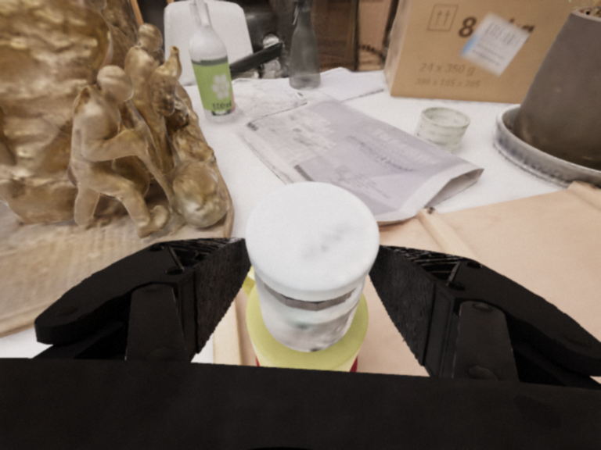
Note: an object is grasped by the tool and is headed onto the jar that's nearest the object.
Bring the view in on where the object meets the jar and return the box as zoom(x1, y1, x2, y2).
zoom(230, 130, 450, 350)
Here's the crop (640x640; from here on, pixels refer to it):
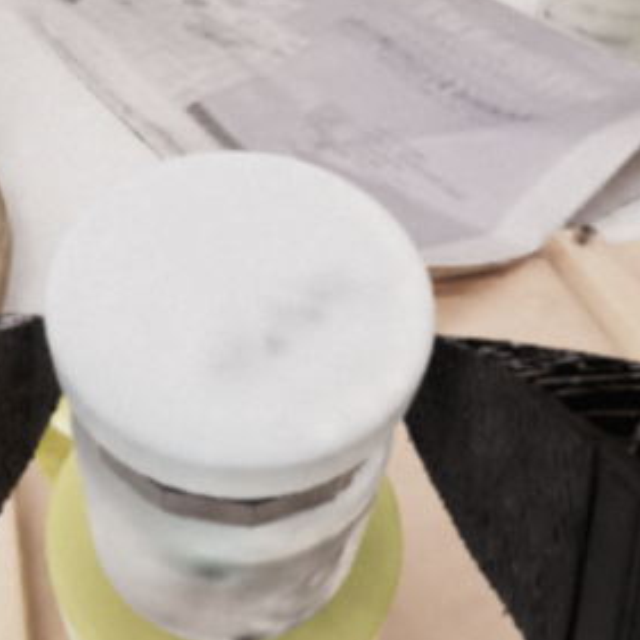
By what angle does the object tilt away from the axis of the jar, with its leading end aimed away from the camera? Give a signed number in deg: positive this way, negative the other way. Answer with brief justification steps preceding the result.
If it were straight, the object would be seen about 40° from end-on
It's seen about 34° from end-on
Its top leans 40 - 34 = 6° nearer to the camera, so its leading end points further from the camera
Answer: 6
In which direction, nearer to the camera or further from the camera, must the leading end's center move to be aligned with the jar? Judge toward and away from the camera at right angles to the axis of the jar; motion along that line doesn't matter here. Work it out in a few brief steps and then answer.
Leading end at [236, 321], jar at [234, 362]
Gap along the axis ≈ 9.7 mm
Pushed straight on, it lands at [234, 358]
Its miss has a component of 3.7 px further from the camera
Scale that way ≈ 4.65 px/mm
Offset = 3.7 / 4.65 = 0.8 mm
Answer: nearer
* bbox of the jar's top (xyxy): [78, 254, 389, 504]
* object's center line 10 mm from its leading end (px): [239, 285]
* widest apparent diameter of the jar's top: 311 px
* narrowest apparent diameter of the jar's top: 248 px
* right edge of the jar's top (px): [391, 373]
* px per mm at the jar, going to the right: 5.9
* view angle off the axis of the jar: 37 degrees
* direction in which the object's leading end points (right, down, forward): [-0.02, 0.61, 0.79]
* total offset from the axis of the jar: 0.8 mm
